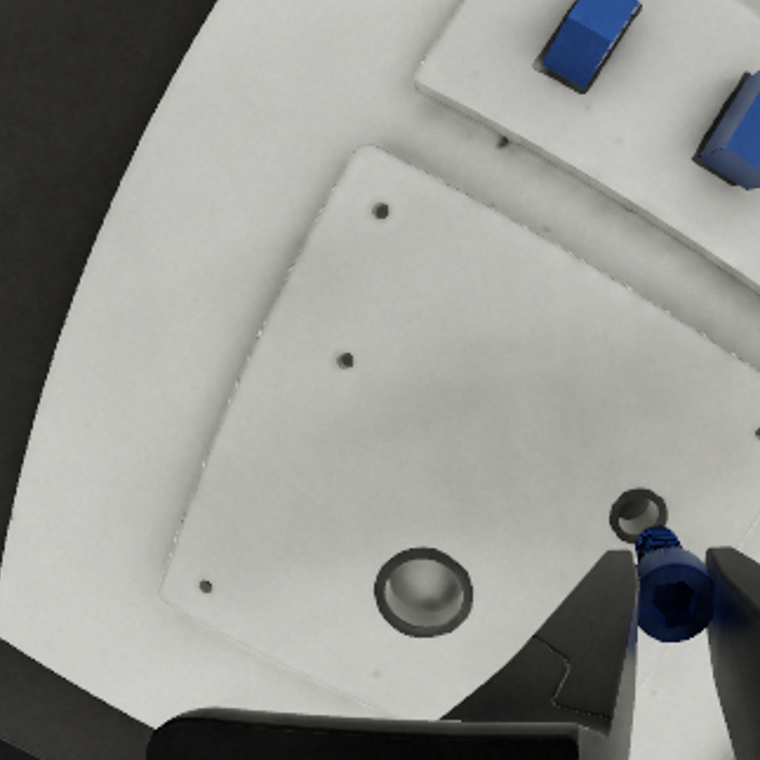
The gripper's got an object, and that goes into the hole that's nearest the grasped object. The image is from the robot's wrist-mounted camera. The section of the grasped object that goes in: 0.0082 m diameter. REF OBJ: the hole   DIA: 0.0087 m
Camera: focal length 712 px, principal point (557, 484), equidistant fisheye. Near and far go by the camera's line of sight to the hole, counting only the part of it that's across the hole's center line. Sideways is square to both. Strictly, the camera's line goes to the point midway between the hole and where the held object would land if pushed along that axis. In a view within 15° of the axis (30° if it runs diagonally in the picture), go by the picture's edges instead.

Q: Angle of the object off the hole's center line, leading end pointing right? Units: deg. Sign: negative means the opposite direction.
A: 4

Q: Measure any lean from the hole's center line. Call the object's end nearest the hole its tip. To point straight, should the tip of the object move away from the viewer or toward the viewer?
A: toward

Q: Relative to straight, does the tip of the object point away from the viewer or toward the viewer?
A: away

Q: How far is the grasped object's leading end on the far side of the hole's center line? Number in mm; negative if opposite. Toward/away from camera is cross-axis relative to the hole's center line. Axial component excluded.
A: -2.5

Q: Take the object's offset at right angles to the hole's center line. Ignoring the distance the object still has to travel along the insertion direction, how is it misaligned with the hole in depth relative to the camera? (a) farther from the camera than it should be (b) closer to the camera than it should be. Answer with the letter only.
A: b
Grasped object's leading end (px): (656, 545)
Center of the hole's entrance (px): (638, 517)
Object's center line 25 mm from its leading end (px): (672, 595)
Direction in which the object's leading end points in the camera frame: [0.04, -0.22, 0.98]
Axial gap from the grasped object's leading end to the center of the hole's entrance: 21.1 mm
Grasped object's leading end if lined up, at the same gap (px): (661, 557)
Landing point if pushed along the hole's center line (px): (634, 506)
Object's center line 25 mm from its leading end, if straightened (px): (693, 609)
